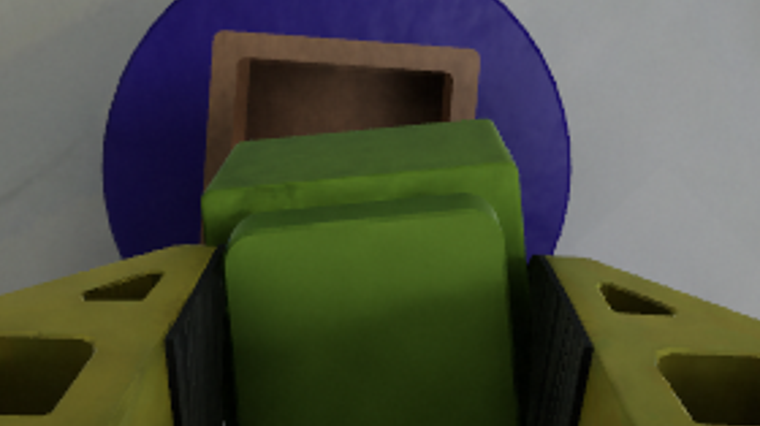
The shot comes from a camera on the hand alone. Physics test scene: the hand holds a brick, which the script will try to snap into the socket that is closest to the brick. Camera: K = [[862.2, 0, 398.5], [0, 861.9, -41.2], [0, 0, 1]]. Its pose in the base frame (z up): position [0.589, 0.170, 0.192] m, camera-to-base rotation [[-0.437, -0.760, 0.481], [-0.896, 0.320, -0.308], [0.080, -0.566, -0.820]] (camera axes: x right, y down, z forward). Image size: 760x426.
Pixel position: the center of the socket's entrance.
(338, 171)
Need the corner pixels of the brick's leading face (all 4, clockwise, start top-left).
(232, 141), (493, 116), (516, 370), (258, 396)
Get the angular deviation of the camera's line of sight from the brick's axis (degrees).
22°
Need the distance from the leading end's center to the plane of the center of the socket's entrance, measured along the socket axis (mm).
28.7 mm
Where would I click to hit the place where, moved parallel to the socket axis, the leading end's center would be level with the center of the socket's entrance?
(376, 183)
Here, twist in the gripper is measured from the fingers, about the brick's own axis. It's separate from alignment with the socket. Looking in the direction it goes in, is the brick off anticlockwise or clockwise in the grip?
anticlockwise
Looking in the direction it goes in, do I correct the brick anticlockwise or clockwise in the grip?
clockwise
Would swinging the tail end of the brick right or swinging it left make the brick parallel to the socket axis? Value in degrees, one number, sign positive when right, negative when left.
+1
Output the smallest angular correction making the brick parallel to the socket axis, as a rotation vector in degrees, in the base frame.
[0, -1, 0]
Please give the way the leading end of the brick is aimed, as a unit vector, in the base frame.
[0.53, -0.31, -0.79]
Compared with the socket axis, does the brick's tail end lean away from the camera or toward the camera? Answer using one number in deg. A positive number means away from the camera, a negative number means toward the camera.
0
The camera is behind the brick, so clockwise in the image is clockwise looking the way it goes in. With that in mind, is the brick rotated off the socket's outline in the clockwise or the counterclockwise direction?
It's rotated off in the counterclockwise direction.
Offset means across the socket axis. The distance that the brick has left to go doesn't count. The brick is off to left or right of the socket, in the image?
Right
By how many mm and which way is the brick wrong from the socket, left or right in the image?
6.0 mm right
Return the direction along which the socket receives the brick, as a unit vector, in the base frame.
[0.53, -0.30, -0.79]
